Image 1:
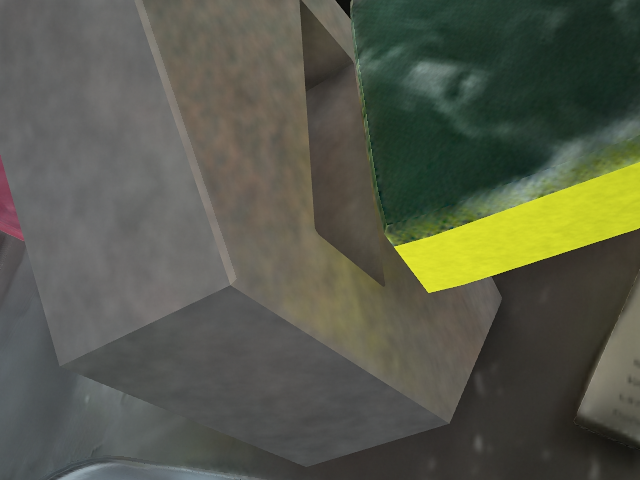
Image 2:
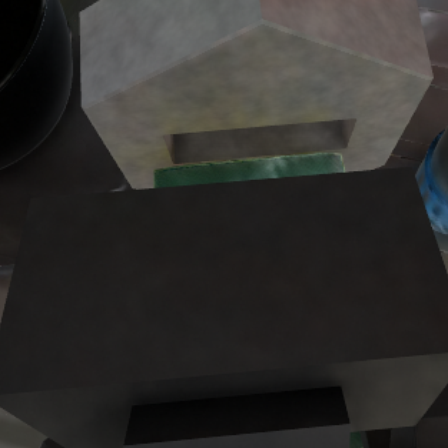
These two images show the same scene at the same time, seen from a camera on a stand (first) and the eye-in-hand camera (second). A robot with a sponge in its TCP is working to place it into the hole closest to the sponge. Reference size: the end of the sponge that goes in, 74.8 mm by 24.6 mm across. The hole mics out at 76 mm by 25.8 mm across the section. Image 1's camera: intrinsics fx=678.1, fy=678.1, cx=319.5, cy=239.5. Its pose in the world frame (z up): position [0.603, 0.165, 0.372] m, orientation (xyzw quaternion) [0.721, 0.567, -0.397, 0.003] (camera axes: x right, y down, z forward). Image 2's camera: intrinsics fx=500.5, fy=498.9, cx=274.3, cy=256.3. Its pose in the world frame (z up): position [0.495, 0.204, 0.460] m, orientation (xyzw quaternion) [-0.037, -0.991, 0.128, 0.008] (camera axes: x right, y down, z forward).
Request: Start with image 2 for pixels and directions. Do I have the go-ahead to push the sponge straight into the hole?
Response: Not yet. Tilt the sponge's rear end 7° closer to the camera, pivoting on its leading end. Shift the sponge 6.4 mm right and 1.8 mm closer to the camera. Then push it straight in.
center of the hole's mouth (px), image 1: (338, 129)
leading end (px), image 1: (381, 134)
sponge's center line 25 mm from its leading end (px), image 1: (489, 89)
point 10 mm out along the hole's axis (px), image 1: (374, 109)
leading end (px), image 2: (248, 167)
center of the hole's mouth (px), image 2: (260, 142)
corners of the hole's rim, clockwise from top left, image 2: (162, 135), (357, 118), (346, 148), (173, 164)
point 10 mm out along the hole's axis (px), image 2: (263, 164)
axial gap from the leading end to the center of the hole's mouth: 9.8 mm
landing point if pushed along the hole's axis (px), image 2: (245, 146)
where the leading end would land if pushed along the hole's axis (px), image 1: (345, 153)
